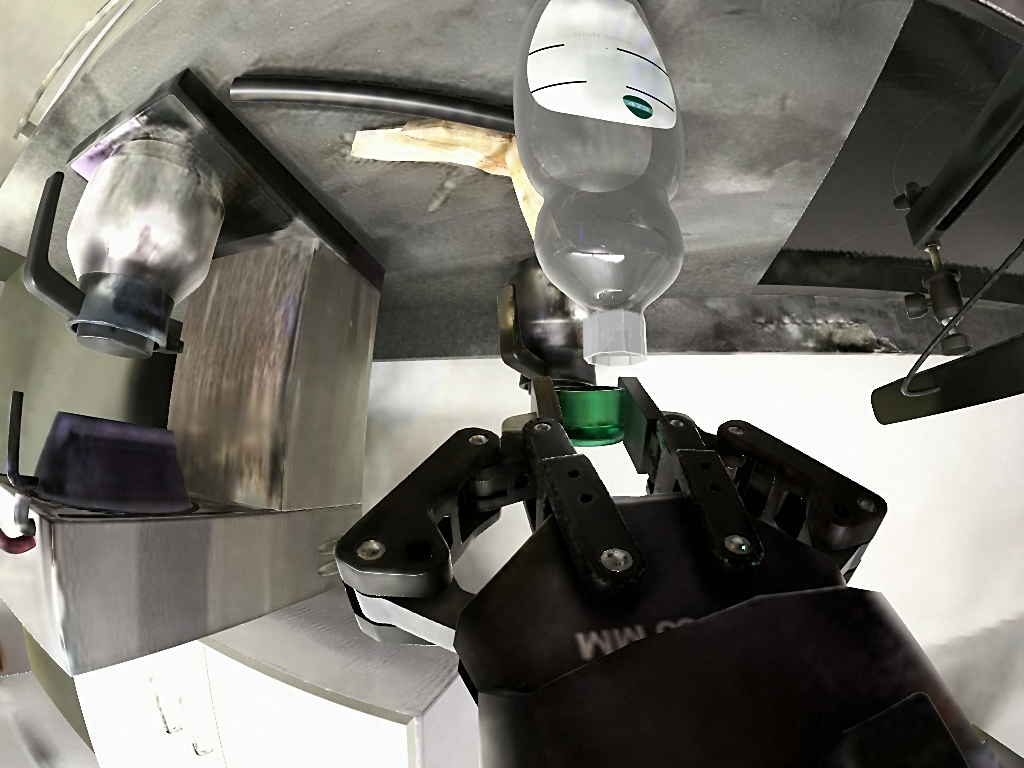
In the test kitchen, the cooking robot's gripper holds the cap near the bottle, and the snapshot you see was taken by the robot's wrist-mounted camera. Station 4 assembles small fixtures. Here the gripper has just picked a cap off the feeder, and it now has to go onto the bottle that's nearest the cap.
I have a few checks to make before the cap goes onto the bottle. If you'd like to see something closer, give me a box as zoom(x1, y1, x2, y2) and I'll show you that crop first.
zoom(480, 290, 690, 500)
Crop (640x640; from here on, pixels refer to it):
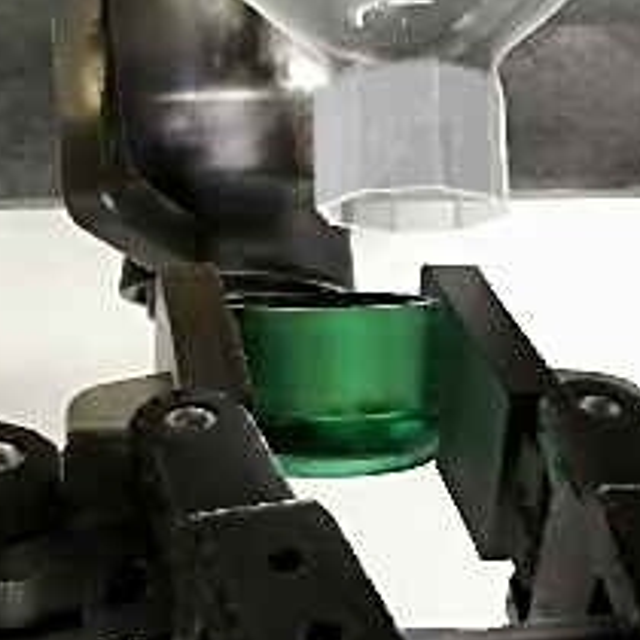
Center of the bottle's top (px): (413, 212)
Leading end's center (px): (323, 299)
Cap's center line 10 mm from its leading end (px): (323, 378)
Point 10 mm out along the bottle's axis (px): (414, 289)
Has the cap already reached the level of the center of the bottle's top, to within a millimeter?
No
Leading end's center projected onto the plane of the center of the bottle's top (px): (323, 212)
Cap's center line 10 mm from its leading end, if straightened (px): (322, 378)
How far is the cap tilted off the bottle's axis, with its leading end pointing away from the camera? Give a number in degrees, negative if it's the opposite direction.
-14
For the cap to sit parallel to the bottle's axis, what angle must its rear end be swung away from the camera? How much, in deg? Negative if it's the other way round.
-14
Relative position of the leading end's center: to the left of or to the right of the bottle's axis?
Left
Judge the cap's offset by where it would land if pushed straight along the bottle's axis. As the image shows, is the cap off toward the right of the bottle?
No
